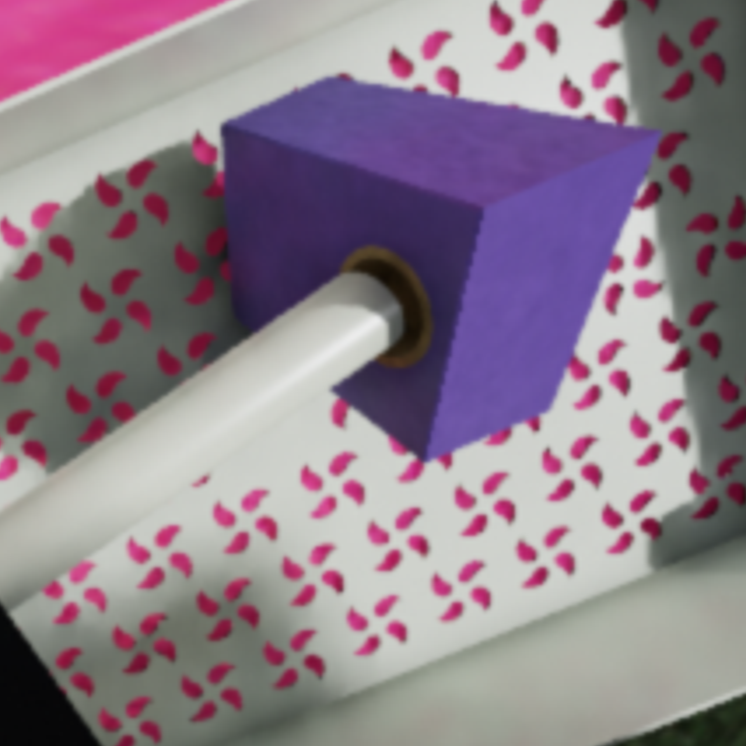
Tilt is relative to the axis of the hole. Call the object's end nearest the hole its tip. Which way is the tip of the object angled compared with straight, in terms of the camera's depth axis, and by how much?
Away from the camera, 3.8°
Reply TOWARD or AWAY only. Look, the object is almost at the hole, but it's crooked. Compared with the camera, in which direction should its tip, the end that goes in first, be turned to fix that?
TOWARD
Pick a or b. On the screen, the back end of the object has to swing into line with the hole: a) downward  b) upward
b
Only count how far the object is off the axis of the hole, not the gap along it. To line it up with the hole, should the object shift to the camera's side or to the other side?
the other side
